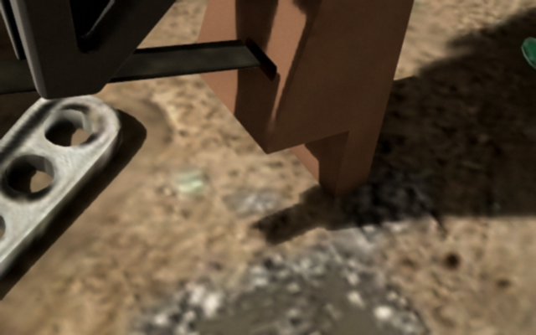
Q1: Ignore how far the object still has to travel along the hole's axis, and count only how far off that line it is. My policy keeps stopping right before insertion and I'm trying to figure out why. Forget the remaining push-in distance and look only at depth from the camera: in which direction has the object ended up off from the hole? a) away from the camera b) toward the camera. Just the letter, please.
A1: b

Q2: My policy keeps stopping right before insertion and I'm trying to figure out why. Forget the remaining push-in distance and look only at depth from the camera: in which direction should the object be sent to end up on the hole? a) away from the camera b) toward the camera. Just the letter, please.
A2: a

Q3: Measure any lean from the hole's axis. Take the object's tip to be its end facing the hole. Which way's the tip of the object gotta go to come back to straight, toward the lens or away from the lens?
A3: Away

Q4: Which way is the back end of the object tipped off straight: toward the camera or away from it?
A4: The back end is tipped away from the camera.

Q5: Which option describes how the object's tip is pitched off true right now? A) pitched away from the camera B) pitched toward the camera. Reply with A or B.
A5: B

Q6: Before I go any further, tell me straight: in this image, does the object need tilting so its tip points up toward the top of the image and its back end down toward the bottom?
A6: Yes

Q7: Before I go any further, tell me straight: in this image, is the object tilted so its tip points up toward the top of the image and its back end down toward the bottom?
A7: No

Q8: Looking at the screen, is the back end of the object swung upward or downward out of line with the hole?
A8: upward

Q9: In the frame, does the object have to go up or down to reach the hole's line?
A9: It has to go down in the frame.

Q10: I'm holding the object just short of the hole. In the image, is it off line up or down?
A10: up
